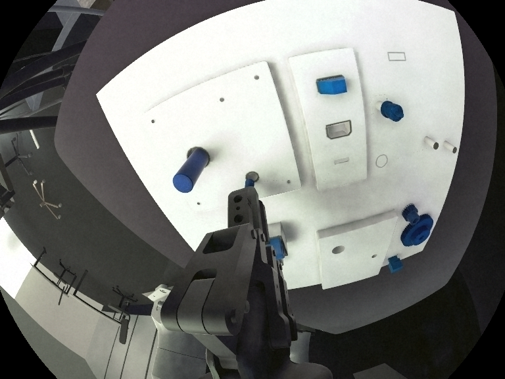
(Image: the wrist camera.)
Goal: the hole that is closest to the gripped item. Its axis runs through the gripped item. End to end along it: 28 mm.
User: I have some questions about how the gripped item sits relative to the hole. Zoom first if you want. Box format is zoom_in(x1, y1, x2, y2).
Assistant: zoom_in(190, 130, 290, 230)
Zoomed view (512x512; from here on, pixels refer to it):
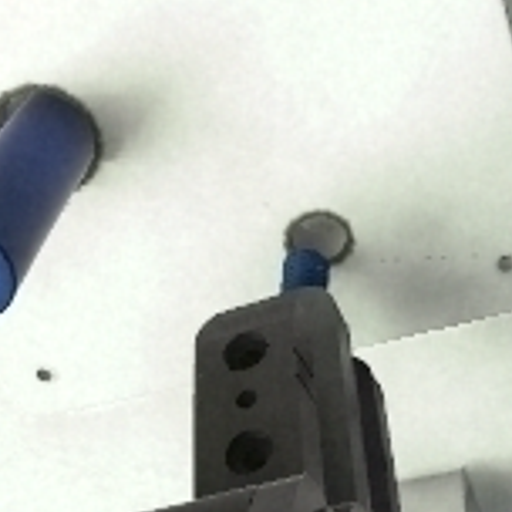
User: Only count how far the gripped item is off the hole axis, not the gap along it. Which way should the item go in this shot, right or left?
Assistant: It should go right.
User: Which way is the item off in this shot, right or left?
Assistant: It's off to the left.
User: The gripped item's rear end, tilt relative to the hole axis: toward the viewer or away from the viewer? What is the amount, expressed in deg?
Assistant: Hard to tell from this view: probably between 11° away and 43° away. I'd look again from closer, or from another side.
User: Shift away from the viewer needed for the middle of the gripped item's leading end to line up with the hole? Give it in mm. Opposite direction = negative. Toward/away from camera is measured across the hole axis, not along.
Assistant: -3
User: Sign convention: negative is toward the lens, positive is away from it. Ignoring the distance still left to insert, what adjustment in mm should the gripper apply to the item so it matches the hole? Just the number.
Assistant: -3
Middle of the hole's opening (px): (318, 241)
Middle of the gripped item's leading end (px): (306, 263)
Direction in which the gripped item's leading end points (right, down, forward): [0.06, -0.77, 0.64]
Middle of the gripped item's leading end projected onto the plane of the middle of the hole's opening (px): (307, 255)
